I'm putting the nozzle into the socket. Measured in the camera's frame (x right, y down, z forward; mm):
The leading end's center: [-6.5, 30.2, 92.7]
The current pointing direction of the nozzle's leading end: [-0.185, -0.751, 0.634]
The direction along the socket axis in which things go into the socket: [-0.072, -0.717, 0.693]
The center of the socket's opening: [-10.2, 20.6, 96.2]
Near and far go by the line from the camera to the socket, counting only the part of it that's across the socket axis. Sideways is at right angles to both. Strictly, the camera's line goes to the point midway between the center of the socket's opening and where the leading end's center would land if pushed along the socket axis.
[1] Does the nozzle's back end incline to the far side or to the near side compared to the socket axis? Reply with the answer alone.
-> far side
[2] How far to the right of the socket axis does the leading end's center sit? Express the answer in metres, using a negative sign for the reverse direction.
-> 0.0032
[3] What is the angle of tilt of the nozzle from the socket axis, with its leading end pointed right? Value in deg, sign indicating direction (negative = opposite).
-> -7
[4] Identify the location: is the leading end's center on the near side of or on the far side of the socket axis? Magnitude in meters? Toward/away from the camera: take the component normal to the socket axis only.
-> 0.0040 m to the far side
